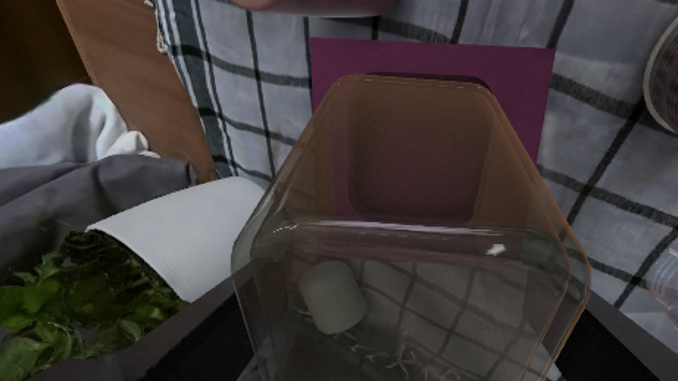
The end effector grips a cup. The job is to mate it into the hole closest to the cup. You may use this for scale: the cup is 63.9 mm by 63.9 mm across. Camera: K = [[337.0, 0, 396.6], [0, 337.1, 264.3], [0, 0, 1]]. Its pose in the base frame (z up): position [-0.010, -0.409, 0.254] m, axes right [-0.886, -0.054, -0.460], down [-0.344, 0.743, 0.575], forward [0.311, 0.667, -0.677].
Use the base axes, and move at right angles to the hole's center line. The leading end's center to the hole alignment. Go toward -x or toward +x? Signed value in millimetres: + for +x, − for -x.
-3.8
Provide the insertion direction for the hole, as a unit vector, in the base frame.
[0.38, 0.39, -0.84]
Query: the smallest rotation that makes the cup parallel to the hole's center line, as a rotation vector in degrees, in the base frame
[17, 0, 8]
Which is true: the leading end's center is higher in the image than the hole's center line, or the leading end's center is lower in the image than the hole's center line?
Lower
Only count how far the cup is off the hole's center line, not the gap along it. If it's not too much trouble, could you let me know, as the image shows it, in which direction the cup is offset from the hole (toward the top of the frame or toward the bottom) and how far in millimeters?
Toward the bottom of the frame, 5.7 mm
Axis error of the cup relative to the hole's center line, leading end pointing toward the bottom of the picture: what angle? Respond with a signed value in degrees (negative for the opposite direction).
-18.7
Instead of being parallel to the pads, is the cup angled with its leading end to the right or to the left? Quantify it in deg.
Right, 0.2°
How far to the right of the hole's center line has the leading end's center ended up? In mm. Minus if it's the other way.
-5.7
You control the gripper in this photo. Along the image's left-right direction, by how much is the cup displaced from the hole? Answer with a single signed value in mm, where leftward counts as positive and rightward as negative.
+5.7 mm
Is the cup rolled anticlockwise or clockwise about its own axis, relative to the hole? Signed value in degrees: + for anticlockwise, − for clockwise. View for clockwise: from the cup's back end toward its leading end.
-1.4
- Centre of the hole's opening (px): [418, 153]
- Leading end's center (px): [407, 168]
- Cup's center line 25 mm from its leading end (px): [406, 196]
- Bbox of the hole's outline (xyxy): [348, 70, 499, 225]
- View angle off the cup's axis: 21.5°
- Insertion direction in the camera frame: [0.02, -0.32, 0.95]
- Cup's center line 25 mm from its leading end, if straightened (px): [407, 172]
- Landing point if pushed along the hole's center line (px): [406, 165]
